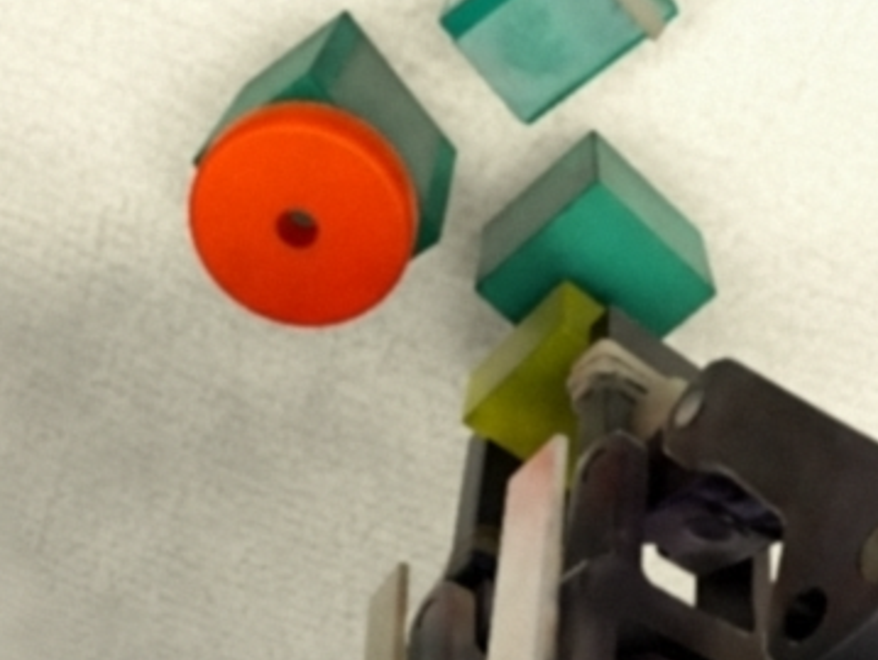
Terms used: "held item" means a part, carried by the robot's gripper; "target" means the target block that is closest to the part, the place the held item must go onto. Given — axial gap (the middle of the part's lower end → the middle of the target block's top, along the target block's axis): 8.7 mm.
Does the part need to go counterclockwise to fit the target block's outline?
No

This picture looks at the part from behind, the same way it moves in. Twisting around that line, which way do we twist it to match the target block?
Clockwise.

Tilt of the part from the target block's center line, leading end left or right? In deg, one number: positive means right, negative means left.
3

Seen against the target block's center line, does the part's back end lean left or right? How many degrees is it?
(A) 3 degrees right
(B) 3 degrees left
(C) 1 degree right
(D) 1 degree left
B

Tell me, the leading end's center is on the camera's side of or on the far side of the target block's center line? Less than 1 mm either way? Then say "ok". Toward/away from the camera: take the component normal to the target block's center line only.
far side
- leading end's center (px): (581, 374)
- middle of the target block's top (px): (596, 293)
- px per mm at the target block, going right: 5.7
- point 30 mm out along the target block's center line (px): (602, 386)
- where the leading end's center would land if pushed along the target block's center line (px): (579, 348)
